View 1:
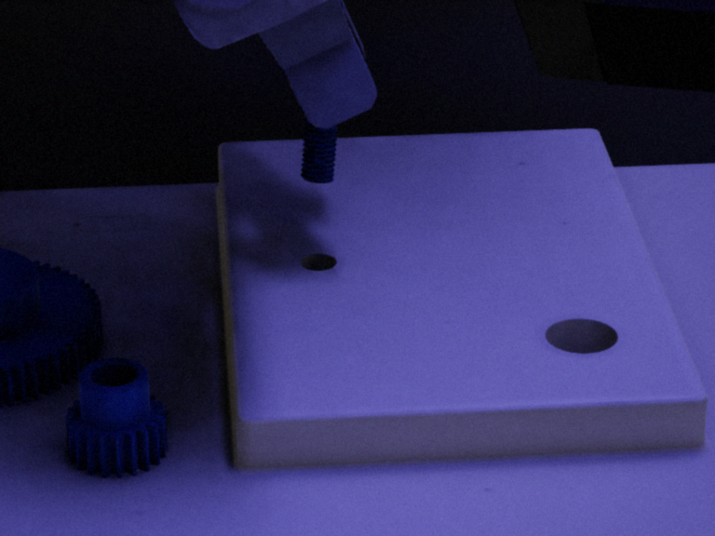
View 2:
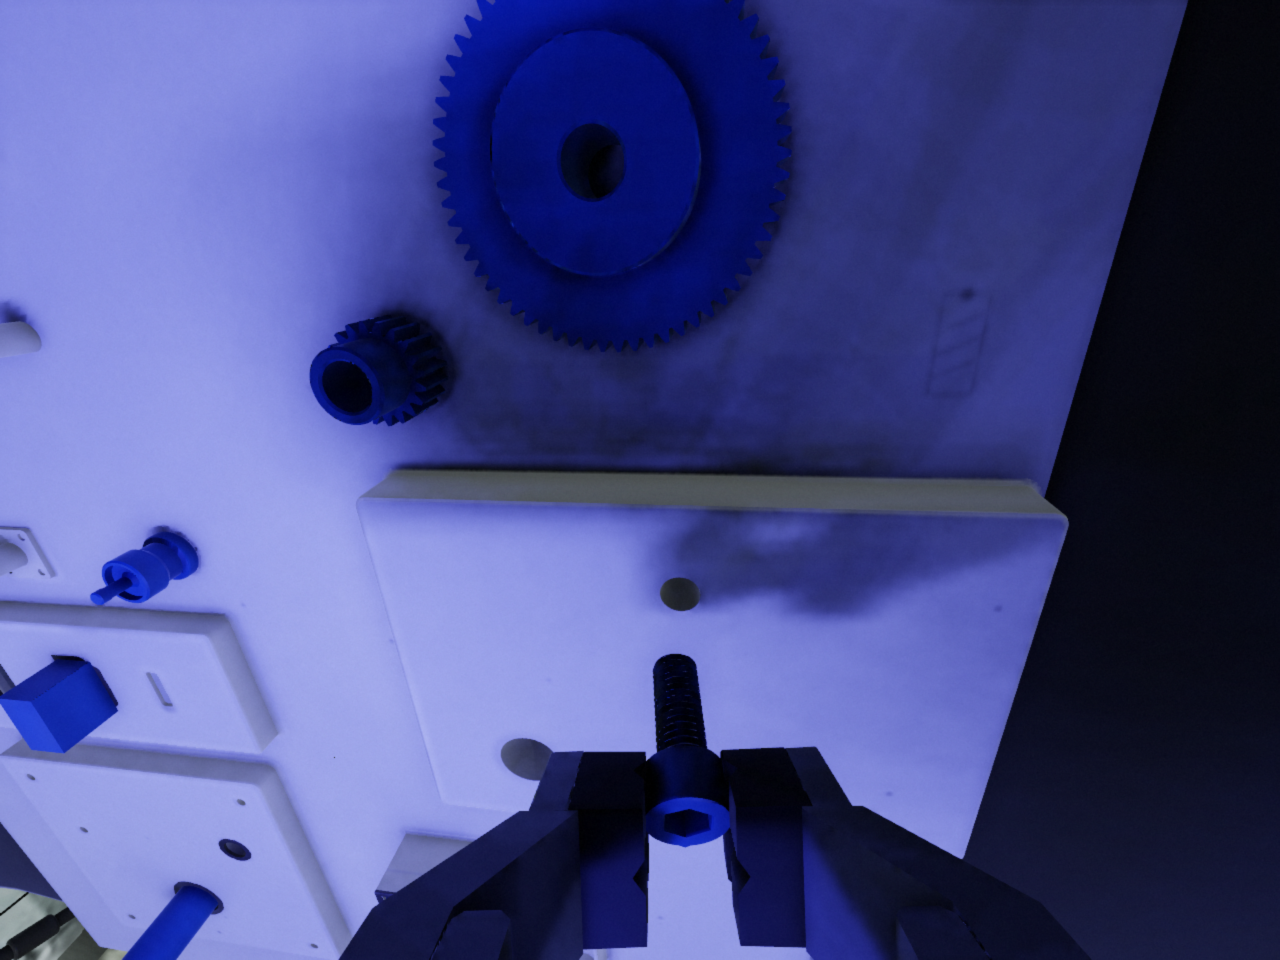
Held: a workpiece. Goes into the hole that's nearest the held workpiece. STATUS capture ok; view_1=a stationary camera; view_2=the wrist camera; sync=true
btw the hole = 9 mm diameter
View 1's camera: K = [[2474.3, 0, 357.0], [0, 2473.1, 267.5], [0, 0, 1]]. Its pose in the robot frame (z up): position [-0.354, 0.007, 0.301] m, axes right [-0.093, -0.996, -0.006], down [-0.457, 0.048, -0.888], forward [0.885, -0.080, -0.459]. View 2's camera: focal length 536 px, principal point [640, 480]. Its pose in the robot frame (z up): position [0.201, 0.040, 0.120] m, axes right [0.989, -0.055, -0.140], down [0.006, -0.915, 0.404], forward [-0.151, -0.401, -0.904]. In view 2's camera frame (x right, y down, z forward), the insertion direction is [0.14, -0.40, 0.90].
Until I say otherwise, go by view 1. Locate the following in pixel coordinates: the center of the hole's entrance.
[318, 261]

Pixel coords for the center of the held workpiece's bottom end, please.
[317, 178]

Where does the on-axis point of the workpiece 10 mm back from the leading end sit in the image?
[320, 139]

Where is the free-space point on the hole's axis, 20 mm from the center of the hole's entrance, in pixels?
[317, 189]

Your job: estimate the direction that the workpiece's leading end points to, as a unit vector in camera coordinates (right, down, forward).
[-0.09, 0.94, 0.32]

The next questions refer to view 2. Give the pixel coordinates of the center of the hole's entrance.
[680, 594]

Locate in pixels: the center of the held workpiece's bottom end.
[674, 666]

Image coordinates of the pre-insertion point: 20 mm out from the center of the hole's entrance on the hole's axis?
[672, 656]

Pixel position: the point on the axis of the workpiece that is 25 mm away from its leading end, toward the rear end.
[684, 801]

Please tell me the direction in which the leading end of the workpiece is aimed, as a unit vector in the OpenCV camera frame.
[0.00, -0.50, 0.87]

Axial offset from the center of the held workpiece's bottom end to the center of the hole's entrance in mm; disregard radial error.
22.6 mm

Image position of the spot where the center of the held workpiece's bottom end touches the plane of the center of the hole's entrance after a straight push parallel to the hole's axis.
[682, 595]

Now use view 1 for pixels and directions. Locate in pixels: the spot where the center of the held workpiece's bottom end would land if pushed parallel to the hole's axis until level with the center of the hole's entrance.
[318, 260]

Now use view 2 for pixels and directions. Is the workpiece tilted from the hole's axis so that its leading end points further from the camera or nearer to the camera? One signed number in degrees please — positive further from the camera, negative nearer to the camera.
-5

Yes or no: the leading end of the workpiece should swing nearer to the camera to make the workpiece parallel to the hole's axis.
no

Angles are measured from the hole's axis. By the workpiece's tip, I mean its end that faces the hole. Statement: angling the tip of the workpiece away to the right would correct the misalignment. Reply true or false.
true

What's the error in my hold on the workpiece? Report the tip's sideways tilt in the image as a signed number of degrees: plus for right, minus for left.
-9°
